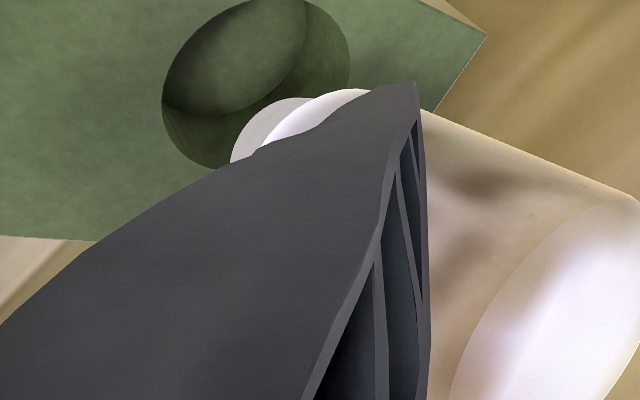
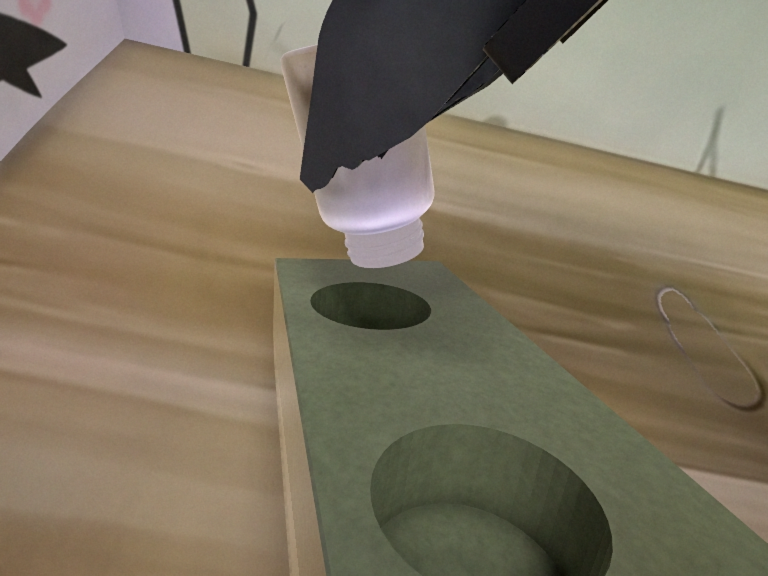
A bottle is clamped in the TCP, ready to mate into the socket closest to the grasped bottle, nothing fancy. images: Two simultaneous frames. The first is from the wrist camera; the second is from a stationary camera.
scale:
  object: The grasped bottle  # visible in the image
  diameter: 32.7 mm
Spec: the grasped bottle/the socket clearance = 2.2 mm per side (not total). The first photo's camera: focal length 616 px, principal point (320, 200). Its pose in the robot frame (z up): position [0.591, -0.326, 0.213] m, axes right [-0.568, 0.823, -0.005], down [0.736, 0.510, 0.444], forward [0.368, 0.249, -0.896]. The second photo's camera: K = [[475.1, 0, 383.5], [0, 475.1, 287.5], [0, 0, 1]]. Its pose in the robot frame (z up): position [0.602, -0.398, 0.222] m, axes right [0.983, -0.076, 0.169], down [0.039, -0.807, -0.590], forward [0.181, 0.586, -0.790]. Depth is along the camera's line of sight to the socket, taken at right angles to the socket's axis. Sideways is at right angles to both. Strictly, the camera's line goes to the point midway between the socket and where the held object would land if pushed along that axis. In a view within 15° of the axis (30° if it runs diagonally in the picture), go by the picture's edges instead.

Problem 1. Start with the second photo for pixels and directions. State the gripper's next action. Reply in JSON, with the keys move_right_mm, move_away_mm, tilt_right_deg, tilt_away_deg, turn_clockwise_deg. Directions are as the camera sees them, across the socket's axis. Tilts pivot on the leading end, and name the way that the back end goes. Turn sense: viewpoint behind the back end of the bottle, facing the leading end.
{"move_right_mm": -3.1, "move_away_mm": -0.3, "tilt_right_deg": 16, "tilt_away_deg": 7, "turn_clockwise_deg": 0}
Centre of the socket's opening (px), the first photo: (261, 92)
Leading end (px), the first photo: (288, 161)
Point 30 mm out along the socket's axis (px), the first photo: (336, 198)
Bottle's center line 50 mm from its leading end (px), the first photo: (523, 318)
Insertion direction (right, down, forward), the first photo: [-0.44, -0.65, 0.62]
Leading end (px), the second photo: (387, 251)
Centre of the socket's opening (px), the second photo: (371, 303)
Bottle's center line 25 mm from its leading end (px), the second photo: (370, 167)
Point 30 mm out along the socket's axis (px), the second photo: (380, 206)
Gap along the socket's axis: 17 mm
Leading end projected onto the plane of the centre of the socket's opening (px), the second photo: (381, 303)
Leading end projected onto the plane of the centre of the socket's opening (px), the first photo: (251, 105)
